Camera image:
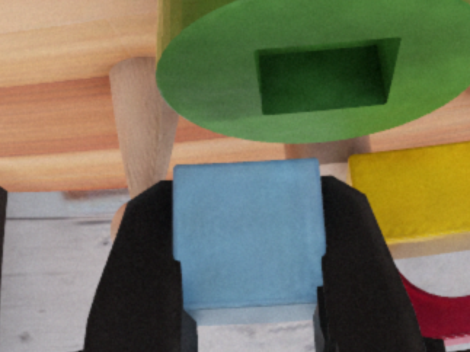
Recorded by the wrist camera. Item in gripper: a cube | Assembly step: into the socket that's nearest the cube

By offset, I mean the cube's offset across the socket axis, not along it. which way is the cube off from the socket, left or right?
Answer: left
